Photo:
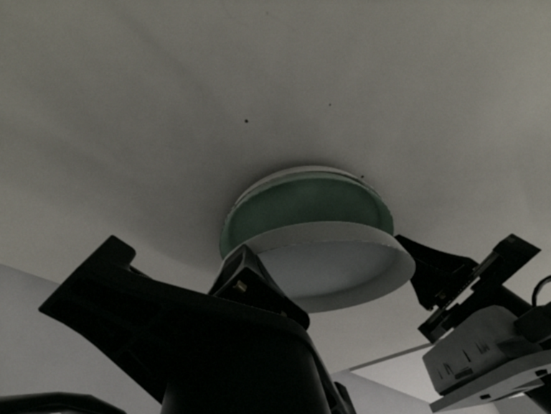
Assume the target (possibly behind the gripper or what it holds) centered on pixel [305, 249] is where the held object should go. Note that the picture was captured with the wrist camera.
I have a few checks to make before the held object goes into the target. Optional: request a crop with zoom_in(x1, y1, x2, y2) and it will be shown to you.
zoom_in(130, 94, 450, 414)
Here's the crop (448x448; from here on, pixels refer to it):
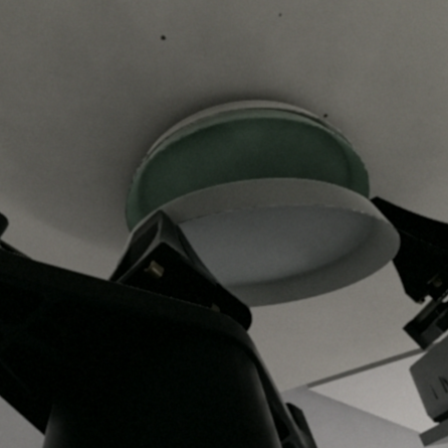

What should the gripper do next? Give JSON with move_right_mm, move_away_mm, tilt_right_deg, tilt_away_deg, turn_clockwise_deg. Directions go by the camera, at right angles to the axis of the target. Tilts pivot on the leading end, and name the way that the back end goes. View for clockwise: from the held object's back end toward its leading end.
{"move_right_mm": 1.1, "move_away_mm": -2.0, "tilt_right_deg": 3, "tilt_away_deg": -12, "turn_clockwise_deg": 0}

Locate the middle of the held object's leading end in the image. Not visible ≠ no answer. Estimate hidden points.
(249, 242)

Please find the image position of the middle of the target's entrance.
(246, 217)

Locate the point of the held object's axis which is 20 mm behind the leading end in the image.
(253, 270)

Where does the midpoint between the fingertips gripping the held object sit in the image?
(155, 227)

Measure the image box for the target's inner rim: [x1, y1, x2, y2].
[127, 117, 365, 279]

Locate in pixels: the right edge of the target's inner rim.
(365, 194)

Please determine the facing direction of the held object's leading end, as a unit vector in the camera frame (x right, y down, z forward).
[-0.06, -0.78, 0.62]

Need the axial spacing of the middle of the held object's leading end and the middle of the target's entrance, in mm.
22 mm

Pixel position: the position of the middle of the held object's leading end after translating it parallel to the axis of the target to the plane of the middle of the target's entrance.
(244, 219)

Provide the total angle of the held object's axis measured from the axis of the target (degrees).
12.2°
